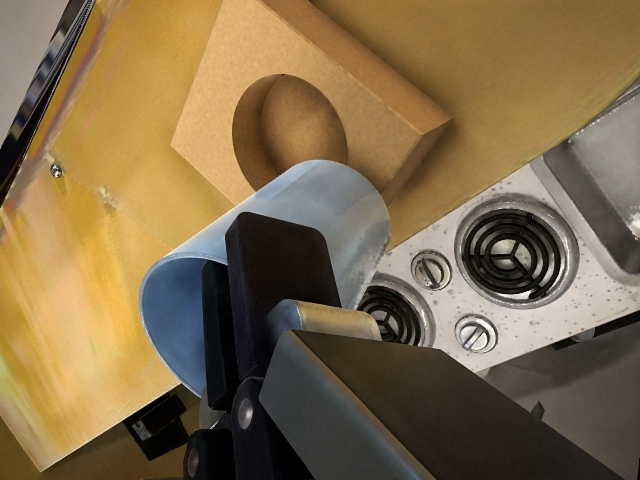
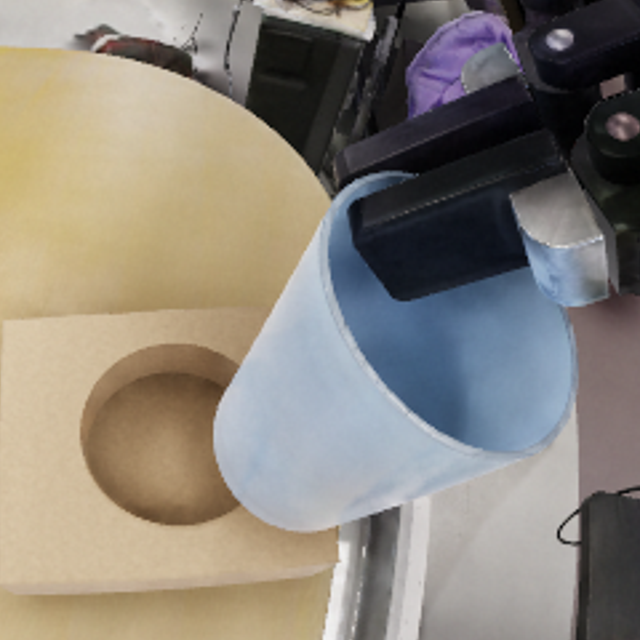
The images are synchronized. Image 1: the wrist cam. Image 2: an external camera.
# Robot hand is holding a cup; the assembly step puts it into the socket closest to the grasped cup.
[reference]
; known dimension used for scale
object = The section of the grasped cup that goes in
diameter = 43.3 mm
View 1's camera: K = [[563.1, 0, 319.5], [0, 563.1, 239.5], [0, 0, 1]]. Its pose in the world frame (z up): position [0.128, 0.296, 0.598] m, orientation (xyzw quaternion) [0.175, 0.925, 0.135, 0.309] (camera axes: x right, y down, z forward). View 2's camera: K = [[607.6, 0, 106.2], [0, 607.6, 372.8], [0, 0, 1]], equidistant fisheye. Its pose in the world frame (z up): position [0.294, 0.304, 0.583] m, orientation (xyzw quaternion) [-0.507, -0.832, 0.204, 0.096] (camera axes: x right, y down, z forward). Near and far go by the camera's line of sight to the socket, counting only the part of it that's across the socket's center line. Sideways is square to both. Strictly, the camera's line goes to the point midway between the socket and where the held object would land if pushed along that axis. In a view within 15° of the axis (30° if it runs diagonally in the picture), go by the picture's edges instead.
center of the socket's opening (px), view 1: [286, 146]
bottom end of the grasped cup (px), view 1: [330, 218]
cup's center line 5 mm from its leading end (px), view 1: [324, 225]
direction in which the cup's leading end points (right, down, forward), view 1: [0.40, -0.48, 0.78]
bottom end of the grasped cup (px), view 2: [296, 444]
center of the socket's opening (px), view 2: [177, 429]
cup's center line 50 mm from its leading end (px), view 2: [414, 345]
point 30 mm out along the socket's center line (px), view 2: [187, 374]
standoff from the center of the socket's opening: 4.0 mm
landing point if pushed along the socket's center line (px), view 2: [292, 450]
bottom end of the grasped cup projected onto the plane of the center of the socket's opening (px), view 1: [336, 214]
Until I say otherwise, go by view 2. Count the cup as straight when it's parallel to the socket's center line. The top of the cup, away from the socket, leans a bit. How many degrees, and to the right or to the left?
9° to the right
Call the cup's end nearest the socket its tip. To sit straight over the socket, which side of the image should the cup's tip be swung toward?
Right
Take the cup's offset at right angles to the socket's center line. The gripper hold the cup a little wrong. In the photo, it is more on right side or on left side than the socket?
Right side
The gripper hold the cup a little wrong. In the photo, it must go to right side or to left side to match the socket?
Left side
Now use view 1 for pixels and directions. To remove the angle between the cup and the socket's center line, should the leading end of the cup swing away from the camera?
no
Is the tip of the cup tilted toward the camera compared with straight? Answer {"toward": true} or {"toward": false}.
{"toward": false}
